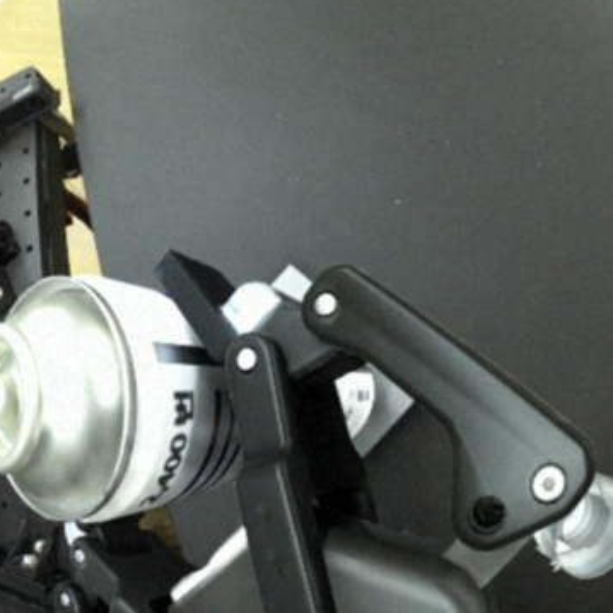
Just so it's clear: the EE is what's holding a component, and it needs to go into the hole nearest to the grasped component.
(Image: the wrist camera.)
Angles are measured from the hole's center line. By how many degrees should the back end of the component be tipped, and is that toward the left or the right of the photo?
20.0°, toward the right.
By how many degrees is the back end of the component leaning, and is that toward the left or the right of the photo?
20.0°, toward the left.
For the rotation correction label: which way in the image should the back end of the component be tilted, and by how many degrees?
Right, 20.0°
